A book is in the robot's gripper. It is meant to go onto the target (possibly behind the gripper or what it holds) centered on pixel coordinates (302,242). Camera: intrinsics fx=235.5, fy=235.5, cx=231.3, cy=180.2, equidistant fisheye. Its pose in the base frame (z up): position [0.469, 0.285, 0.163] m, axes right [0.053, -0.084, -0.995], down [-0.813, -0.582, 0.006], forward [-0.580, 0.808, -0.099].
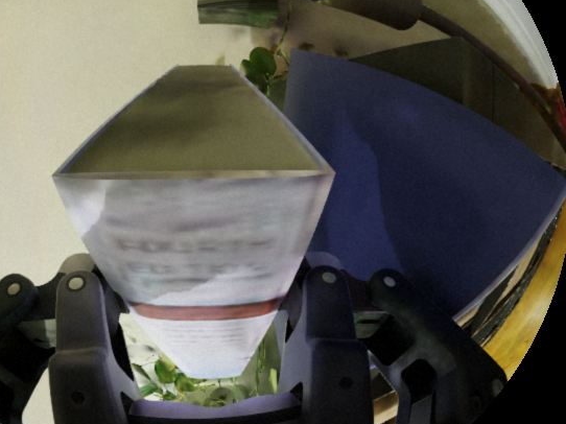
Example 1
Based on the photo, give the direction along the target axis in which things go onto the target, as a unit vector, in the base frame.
[0.00, 0.00, -1.00]
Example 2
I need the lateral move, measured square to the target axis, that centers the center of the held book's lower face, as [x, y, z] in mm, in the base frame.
[7.1, -25.6, 0.0]
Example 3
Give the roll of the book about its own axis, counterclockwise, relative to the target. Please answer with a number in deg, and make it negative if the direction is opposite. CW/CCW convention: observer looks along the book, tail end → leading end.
0
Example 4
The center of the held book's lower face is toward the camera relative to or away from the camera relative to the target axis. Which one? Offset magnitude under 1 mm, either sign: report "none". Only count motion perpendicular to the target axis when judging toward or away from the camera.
away
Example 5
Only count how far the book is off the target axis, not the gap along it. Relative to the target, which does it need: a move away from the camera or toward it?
toward
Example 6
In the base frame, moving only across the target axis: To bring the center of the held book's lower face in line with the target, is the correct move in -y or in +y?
-y
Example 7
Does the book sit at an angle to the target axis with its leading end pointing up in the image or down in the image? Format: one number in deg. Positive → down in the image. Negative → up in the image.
-1
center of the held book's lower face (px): (236, 226)
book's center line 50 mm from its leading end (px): (174, 228)
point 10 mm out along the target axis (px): (290, 243)
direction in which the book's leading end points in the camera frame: [0.99, -0.02, 0.10]
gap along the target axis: 46.6 mm
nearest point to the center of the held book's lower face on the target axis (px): (240, 246)
